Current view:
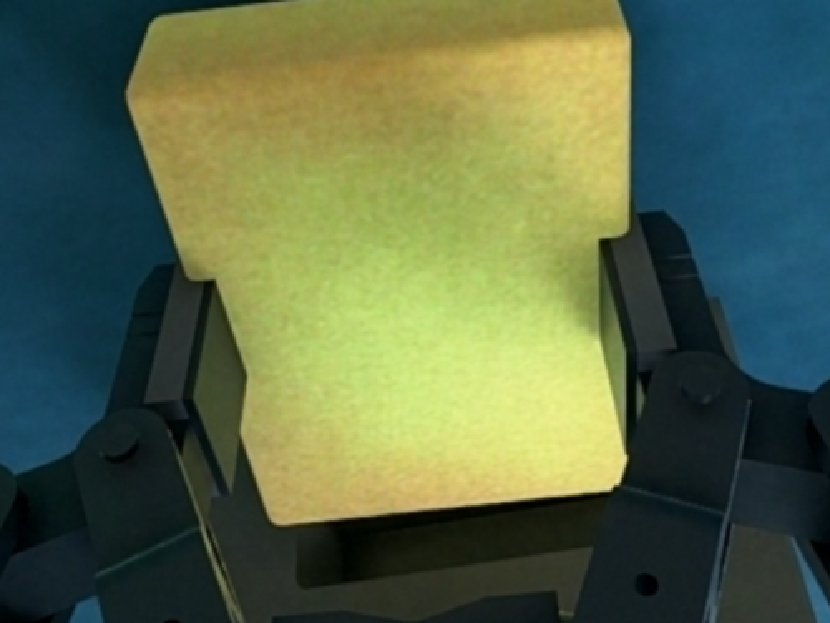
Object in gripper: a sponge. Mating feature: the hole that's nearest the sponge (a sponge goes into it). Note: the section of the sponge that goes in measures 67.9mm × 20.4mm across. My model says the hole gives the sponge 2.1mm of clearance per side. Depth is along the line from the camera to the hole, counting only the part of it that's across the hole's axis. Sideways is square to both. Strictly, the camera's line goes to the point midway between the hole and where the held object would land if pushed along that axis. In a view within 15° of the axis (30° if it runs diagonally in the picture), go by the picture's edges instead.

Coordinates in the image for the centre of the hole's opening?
(465, 505)
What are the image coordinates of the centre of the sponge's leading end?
(445, 465)
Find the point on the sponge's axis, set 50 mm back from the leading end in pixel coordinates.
(410, 283)
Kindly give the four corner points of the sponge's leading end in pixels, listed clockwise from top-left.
(279, 441), (609, 405), (628, 492), (271, 530)
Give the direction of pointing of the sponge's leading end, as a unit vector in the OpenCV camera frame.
[0.12, 0.78, 0.61]
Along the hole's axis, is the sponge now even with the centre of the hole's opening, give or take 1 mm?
No
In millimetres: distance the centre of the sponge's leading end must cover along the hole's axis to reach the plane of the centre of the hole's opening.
17.4 mm
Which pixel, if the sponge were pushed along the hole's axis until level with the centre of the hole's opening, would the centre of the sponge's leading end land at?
(464, 505)
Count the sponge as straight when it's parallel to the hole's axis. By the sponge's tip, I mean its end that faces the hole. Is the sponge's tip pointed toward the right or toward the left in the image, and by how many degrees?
Toward the left, 9°
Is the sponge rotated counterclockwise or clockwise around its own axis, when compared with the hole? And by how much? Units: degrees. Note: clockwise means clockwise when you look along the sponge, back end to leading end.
0 degrees
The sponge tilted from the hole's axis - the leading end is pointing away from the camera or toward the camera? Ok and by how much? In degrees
Toward, 5 degrees
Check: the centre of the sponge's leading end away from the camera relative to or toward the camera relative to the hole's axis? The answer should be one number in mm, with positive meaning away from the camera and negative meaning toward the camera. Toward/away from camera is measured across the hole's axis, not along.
0.2
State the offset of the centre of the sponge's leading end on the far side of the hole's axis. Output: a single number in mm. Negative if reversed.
0.2
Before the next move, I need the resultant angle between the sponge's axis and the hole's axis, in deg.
10 degrees
